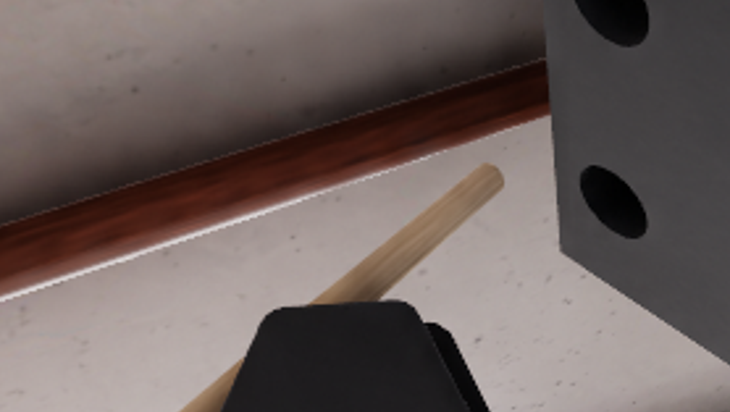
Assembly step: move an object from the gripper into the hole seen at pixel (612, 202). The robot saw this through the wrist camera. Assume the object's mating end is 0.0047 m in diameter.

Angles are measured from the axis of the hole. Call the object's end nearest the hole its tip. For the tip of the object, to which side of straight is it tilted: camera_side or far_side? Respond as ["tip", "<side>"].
["tip", "camera_side"]

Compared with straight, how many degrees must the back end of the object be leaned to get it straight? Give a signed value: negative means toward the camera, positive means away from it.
-8.3°

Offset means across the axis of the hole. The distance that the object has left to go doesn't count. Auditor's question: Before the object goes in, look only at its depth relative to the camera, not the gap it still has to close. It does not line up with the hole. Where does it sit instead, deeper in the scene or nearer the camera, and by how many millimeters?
Deeper in the scene, 6 mm

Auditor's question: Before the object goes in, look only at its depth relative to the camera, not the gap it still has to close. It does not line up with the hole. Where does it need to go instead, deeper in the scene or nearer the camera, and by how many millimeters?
Nearer the camera, 6 mm

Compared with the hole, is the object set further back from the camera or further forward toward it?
Further back

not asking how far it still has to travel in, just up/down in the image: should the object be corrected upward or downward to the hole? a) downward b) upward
a

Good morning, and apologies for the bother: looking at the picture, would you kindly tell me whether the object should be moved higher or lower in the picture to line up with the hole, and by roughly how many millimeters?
Lower, by 10 mm

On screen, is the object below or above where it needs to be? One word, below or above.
above
